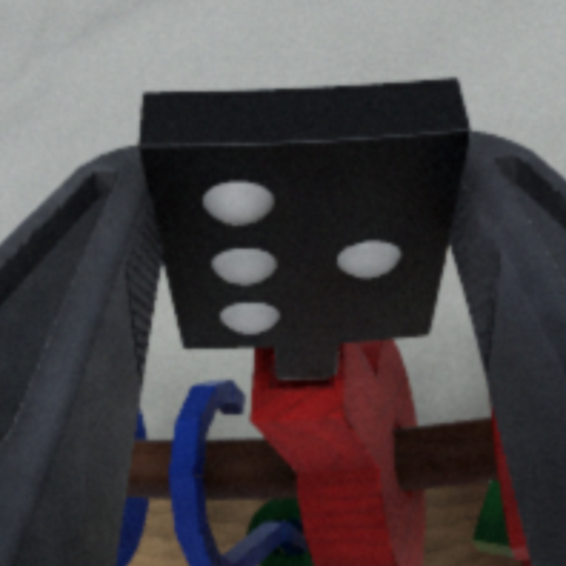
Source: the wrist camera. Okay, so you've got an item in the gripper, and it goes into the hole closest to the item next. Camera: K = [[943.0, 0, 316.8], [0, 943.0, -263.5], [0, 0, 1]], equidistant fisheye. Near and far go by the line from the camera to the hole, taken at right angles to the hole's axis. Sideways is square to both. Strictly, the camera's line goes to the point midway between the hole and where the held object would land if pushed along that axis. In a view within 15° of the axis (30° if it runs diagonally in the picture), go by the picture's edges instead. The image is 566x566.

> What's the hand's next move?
Swing the item's top 12° to the left and 7° further from the camera, pivoting on its bottom. Turn it 5° clockwise, as seen from its top. Move the item 0.8 mm to the left and 7.5 mm further from the camera. Then slide it straight in.
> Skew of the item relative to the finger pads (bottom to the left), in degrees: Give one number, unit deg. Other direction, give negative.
0
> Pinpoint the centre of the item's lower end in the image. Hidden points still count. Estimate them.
(305, 370)
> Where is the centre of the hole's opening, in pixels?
(297, 367)
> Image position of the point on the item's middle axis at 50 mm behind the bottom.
(304, 159)
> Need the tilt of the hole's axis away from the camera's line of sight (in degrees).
29°
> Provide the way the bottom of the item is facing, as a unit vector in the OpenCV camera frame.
[-0.01, 0.89, 0.45]
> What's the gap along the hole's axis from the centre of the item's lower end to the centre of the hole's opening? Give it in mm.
11.6 mm
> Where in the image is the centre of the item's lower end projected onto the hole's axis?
(276, 335)
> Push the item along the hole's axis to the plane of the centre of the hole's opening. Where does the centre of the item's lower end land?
(326, 400)
